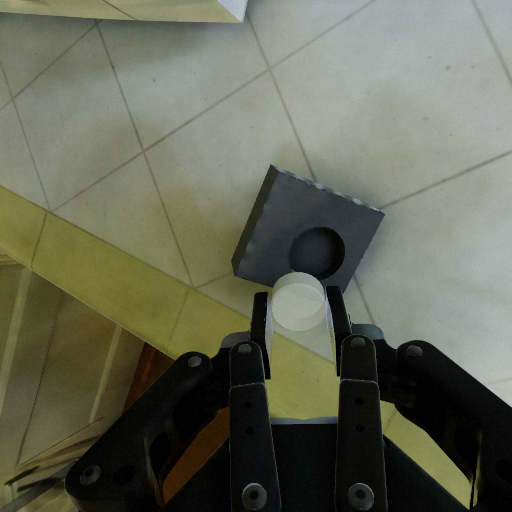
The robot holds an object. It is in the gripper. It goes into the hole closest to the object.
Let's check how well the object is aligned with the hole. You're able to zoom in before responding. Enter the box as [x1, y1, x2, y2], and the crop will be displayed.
[200, 220, 380, 400]
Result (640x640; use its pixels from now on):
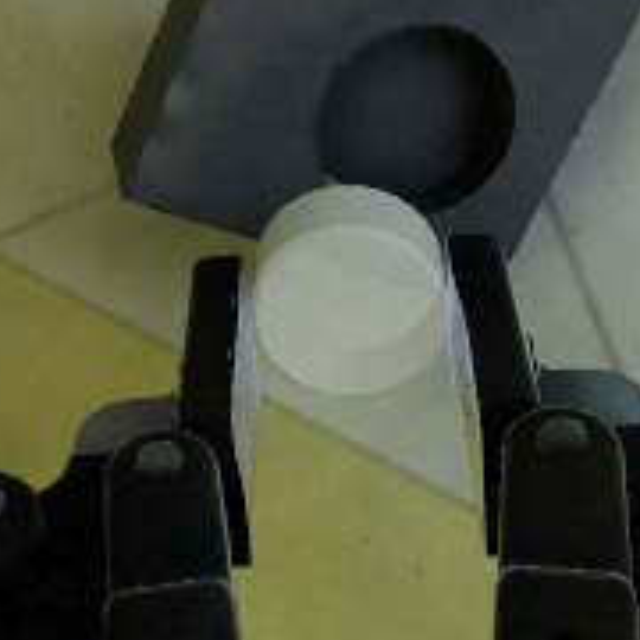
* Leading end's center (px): [347, 270]
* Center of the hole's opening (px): [415, 124]
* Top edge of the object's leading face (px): [351, 185]
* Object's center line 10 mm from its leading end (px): [348, 305]
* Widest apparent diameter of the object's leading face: 189 px
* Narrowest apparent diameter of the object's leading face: 164 px
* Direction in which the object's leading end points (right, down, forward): [0.09, -0.39, 0.92]
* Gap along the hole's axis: 6 mm
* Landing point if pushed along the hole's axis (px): [337, 250]
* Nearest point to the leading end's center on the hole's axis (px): [427, 140]
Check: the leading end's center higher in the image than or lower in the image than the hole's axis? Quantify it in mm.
20 mm lower
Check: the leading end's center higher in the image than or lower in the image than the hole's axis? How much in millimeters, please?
20 mm lower
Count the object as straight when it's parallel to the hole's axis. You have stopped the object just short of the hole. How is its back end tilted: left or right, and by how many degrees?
Left, 13°
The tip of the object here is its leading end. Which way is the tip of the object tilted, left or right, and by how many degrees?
Right, 13 degrees
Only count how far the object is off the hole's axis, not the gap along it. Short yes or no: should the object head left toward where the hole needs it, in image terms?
No
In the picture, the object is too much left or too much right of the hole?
Too much left
